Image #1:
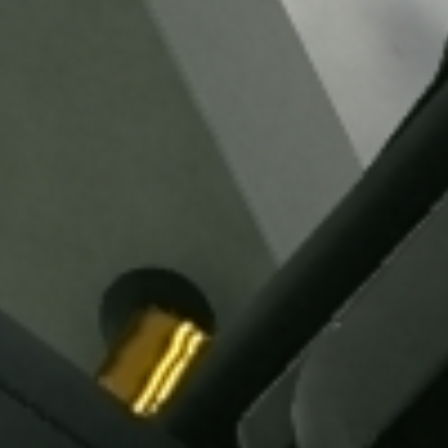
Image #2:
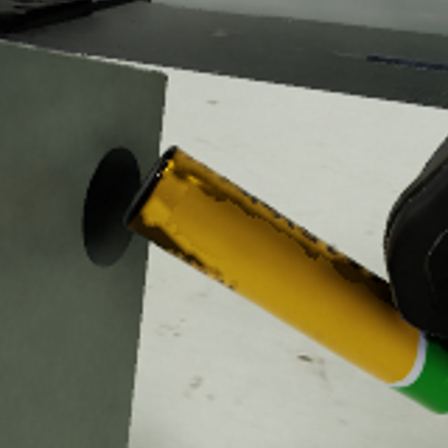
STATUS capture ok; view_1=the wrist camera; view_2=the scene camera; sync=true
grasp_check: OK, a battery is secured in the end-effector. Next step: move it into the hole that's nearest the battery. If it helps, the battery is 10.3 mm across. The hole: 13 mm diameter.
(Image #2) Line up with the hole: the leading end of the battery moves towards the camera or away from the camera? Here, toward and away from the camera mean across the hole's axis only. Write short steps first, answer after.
Image #2: leading end at (145, 183), hole at (114, 207)
Image #1: leading end at (177, 338), hole at (157, 327)
Let g be the gap along the axis, d the offset away from image #2's camera, and s the offset downward in image #2
s ≈ -3.1 mm
In image #2 it looks 2.8 mm out along the axis: 0.89 g + 0.45 d + 0.01 s = 2.8
In image #1 it looks 2.2 mm across the axis (down is positive): 0.9 d - 0.44 s = 2.2
Solving: g = 2.7 mm, d = 0.9 mm
Final answer: Towards

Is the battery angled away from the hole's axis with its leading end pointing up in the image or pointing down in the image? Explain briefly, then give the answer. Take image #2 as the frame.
Leading end at (145, 183)
30 mm back along its center line: (370, 323)
If it were straight, that would be at (433, 229)
The difference has a component of 109.6 px down in the image
At about 9.61 px/mm, that's 109.6 / 9.61 = 11.4 mm
Its rear end leans asin(11.4 / 30) = 22° that way, so its leading end points up in the image
Final answer: Up

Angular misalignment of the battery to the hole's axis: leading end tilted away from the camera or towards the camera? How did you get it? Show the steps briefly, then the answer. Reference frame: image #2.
If it were straight, the battery would be seen about 65° from end-on
It's seen about 95° from end-on
Its rear end leans 95 - 65 = 30° away from the camera, so its leading end points towards the camera
Final answer: Towards
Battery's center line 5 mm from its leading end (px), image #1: (154, 377)
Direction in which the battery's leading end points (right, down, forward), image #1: [0.47, -0.75, 0.46]
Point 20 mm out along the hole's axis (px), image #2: (295, 239)
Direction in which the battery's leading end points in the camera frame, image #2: [-0.83, -0.53, -0.19]
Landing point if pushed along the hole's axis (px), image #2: (122, 179)
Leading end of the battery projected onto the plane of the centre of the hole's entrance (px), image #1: (187, 329)
